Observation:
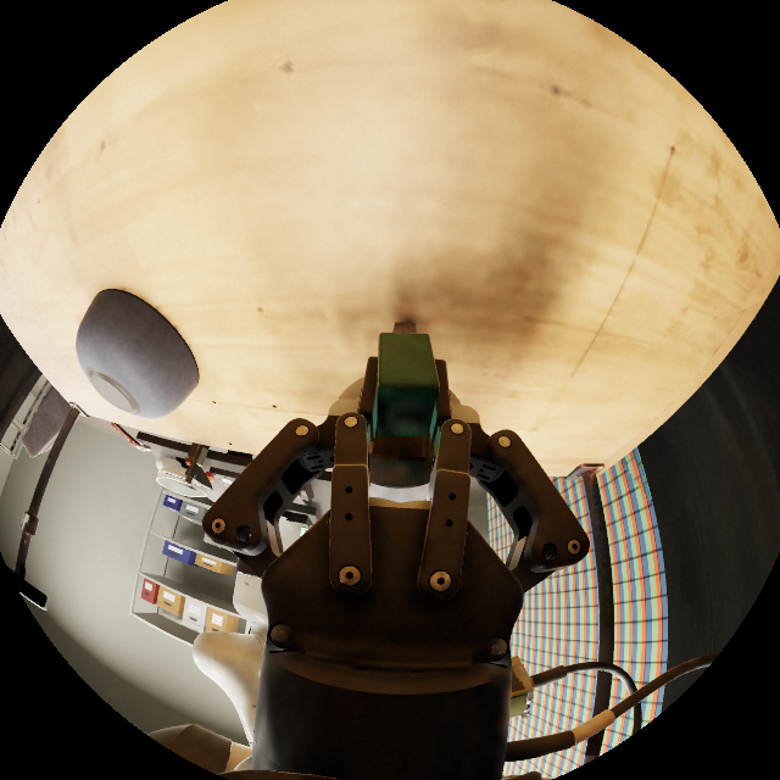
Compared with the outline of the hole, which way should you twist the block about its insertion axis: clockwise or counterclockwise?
Twist it clockwise.
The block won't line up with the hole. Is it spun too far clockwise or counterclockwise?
It's spun 5.0° too far counterclockwise.
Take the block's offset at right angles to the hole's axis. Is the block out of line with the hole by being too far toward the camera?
No
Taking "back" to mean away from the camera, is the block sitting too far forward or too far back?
too far back
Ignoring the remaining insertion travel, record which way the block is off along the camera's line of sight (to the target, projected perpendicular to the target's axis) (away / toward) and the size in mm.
Away, 6.1 mm
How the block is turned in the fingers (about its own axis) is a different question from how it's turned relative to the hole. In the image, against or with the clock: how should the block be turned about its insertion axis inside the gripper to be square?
with the clock
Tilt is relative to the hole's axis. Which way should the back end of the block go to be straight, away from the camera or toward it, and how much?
Toward the camera, 5.5 degrees.
